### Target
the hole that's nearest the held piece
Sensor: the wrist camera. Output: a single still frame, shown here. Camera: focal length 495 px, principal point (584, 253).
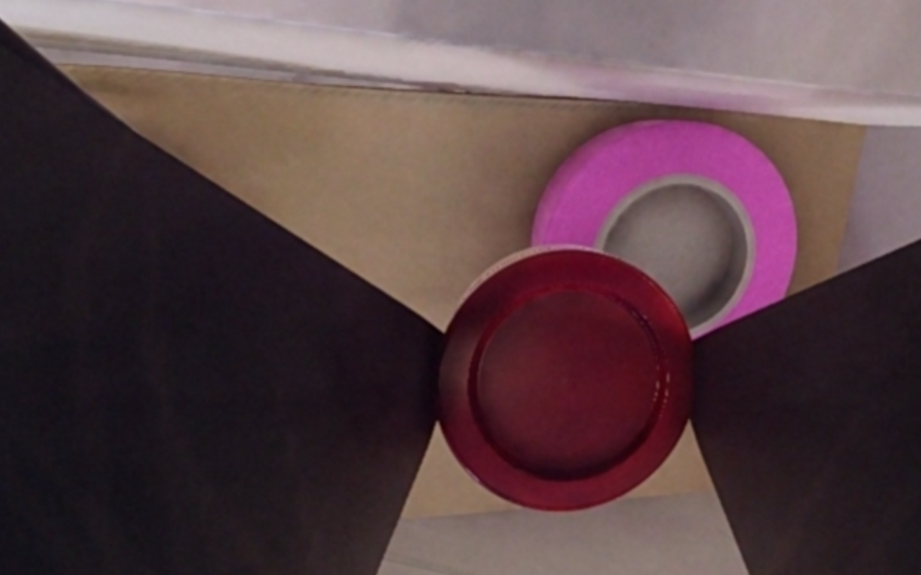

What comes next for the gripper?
Tilt the held piece's rear end 3 degrees right and 13 degrees down in the image, pivoting on its leading end. Shift the held piece 42.3 mm right and 4.4 mm up in the image. Then push it straight in.
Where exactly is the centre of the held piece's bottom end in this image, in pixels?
(559, 357)
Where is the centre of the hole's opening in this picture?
(676, 261)
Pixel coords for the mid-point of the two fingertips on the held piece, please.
(563, 360)
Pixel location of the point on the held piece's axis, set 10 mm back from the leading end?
(566, 371)
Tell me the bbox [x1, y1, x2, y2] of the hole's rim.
[600, 183, 747, 333]
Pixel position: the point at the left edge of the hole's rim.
(600, 266)
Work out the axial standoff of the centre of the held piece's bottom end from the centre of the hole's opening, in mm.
44.0
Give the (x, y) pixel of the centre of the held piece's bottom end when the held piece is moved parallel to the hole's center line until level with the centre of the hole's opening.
(533, 285)
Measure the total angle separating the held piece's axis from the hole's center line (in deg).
13
